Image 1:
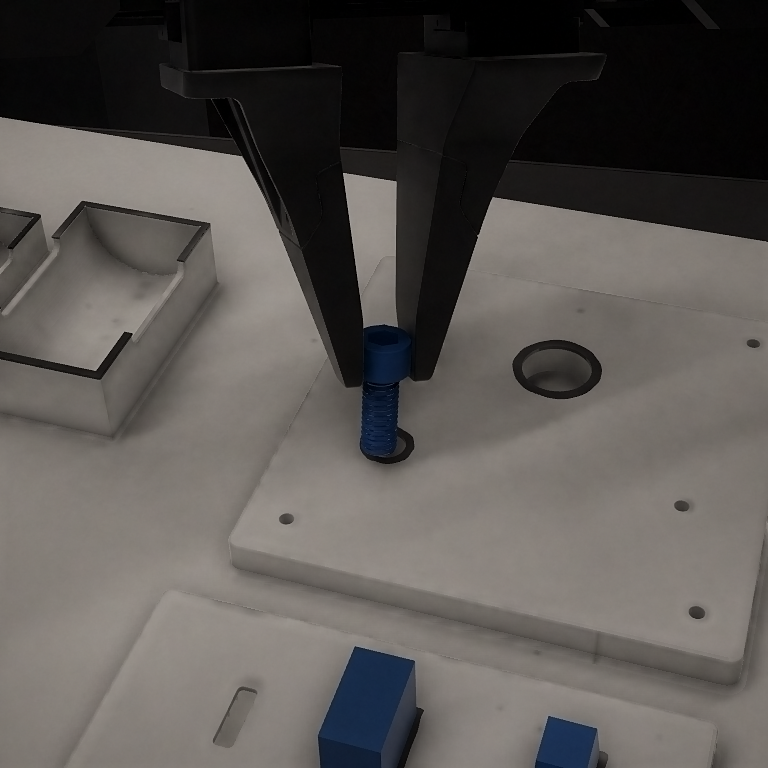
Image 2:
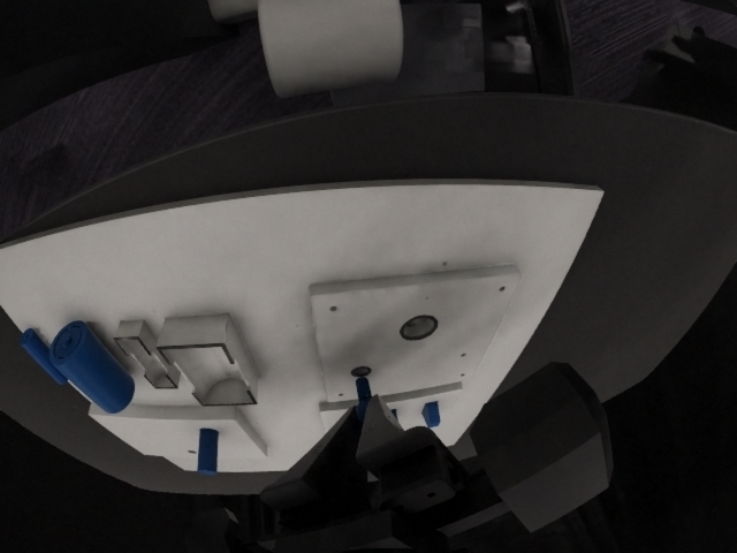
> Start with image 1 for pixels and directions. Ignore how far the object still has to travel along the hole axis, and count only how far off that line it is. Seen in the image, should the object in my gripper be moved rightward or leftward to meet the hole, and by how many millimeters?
Rightward, 1.9 mm
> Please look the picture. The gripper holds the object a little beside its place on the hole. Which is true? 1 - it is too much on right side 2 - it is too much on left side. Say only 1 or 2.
2
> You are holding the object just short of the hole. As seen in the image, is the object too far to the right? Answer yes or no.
No
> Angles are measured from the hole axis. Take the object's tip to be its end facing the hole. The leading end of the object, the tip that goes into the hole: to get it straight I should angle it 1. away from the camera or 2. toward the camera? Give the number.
1
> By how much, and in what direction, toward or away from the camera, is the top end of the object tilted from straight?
11.2° away from the camera
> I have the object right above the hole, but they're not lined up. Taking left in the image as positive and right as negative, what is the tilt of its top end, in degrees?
-3.7°
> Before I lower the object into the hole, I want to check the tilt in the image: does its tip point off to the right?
No
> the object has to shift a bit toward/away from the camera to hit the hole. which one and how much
away, 5.0 mm
